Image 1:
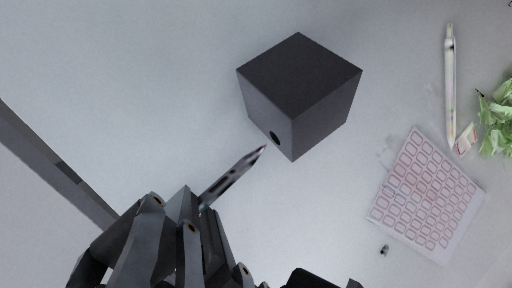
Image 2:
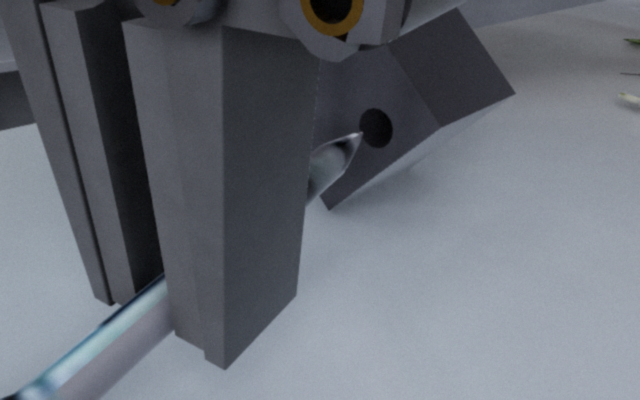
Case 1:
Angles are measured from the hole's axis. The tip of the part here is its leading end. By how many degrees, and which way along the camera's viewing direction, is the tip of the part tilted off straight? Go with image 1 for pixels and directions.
11° toward the camera
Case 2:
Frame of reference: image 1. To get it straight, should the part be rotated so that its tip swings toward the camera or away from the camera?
Away from the camera
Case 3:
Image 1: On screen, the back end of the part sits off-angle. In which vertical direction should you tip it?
Up
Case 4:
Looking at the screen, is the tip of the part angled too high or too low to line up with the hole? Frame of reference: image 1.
Too high
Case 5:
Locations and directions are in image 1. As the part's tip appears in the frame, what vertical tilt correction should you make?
Tip tilted down
